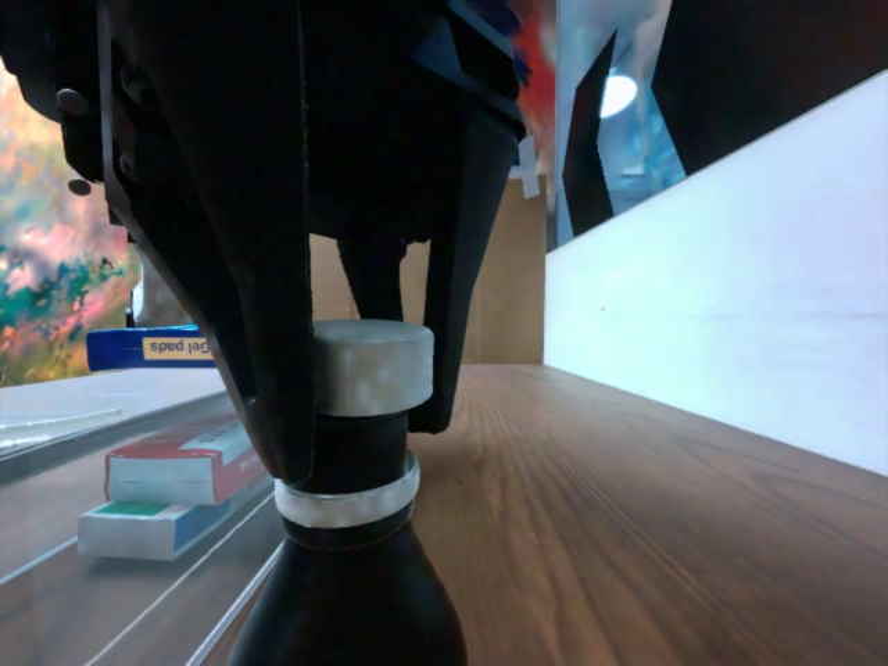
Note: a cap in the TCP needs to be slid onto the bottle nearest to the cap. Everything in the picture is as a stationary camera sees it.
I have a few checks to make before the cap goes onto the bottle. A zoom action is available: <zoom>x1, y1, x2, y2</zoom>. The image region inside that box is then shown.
<zoom>200, 220, 490, 510</zoom>
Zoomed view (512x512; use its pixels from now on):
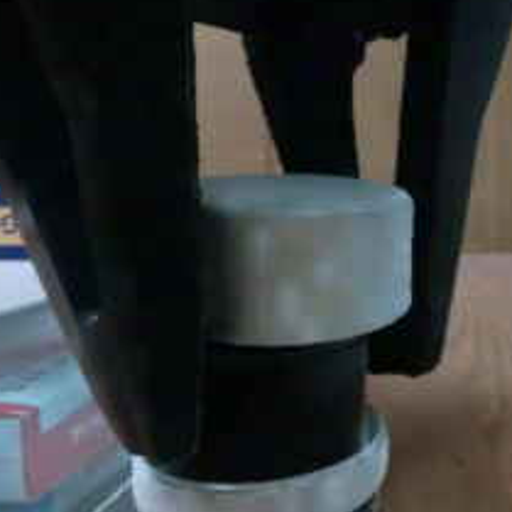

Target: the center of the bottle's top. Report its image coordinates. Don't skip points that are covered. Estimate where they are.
(266, 333)

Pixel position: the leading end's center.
(288, 297)

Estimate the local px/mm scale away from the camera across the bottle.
2.0

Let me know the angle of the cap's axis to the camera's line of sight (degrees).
71.3

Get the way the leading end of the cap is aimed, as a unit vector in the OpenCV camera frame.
[-0.05, 0.99, 0.16]

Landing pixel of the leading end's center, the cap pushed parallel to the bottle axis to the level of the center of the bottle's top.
(288, 332)

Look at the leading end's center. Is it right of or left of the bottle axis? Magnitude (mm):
2.7 mm right

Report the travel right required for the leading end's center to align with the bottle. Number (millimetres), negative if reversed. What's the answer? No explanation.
-2.7

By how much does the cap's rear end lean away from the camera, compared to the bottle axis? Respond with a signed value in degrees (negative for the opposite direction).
-8.0

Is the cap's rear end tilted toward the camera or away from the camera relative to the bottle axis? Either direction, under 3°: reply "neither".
Toward
